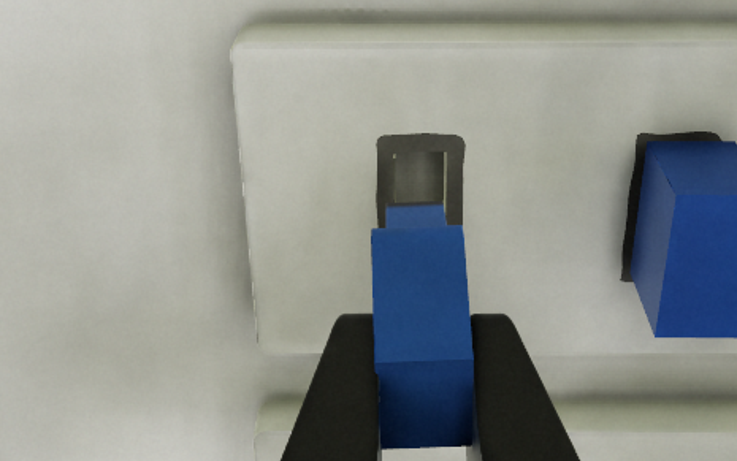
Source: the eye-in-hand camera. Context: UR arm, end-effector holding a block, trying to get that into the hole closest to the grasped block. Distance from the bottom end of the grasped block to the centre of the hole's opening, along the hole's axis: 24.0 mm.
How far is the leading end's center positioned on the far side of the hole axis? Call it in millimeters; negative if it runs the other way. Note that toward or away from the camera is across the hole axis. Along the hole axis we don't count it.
-5
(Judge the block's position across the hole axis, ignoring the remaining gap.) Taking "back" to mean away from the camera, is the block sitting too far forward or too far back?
too far forward
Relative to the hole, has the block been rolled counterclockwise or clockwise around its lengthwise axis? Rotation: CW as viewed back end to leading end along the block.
Counterclockwise
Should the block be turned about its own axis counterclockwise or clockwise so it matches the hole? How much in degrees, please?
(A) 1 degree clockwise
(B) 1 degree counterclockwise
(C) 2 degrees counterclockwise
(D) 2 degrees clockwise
D
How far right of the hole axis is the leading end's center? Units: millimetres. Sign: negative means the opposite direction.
0
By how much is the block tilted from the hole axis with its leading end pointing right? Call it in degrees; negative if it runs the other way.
-1
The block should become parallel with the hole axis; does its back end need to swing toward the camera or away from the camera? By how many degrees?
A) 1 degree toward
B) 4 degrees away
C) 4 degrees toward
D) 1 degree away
B
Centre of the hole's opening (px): (420, 213)
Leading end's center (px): (417, 273)
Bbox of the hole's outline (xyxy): [393, 150, 447, 271]
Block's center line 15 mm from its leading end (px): (421, 341)
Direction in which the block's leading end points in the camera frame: [-0.01, -0.40, 0.91]
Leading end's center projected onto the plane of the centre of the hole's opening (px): (416, 182)
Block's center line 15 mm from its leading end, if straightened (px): (417, 350)
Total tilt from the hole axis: 4 degrees
